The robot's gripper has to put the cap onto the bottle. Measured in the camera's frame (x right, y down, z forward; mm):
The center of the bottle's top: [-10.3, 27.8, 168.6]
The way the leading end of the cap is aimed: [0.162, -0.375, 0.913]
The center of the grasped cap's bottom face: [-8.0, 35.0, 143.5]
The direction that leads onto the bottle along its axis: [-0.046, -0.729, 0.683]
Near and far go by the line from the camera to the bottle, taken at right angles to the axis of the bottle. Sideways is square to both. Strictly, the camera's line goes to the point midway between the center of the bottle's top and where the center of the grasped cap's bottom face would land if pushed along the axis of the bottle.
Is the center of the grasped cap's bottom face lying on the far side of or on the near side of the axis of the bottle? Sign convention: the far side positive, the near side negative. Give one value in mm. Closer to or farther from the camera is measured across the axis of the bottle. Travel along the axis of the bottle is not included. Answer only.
-13
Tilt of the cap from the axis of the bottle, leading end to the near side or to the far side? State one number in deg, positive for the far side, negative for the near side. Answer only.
24
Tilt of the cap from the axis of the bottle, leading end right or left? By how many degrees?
13° right
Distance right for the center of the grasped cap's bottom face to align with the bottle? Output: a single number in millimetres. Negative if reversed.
-1
